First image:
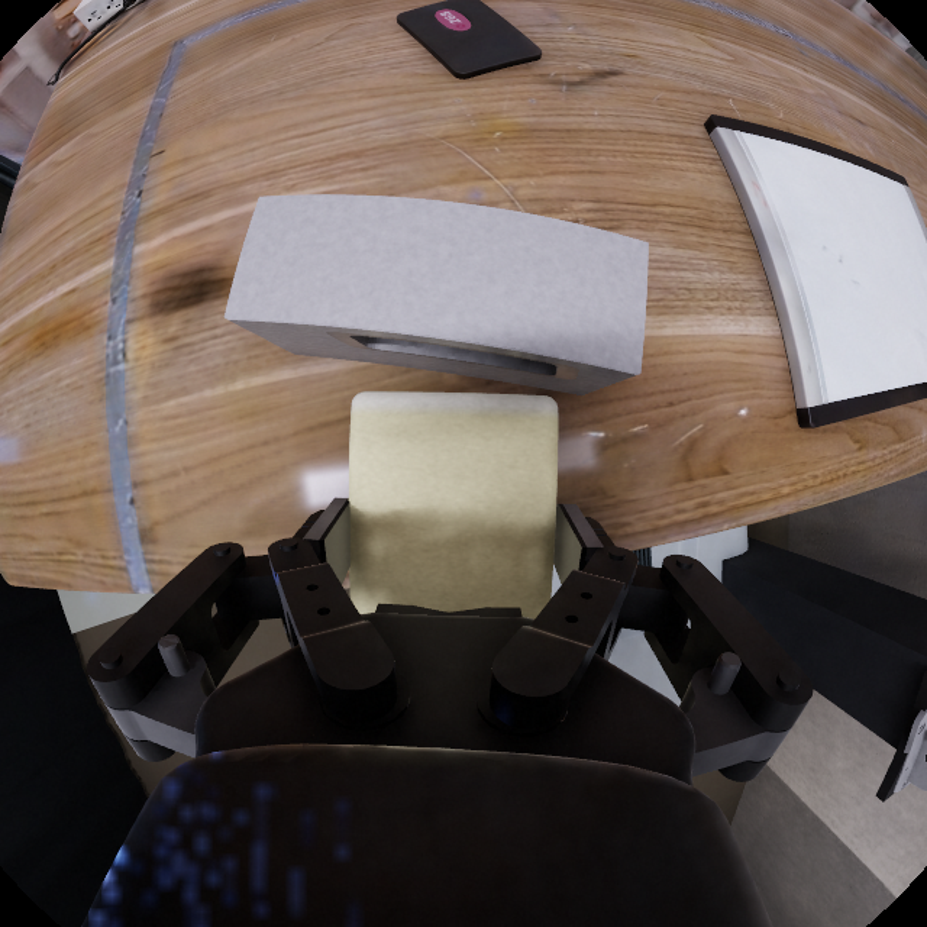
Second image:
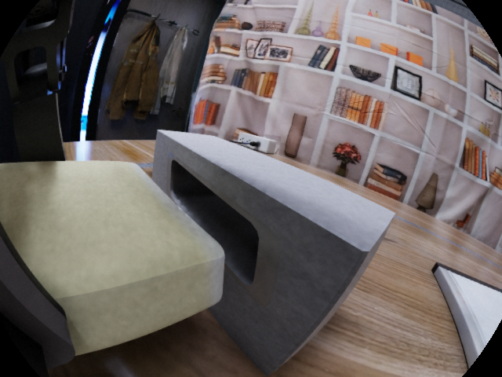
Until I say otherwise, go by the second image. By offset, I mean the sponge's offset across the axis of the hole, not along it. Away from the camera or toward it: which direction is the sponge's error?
Toward the camera.
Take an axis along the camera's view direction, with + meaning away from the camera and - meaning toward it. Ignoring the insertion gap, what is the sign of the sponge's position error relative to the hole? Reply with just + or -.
-
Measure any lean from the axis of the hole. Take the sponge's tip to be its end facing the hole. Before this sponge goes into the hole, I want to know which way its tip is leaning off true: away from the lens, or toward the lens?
Away from the lens
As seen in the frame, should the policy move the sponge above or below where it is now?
Above
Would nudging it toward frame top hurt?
No
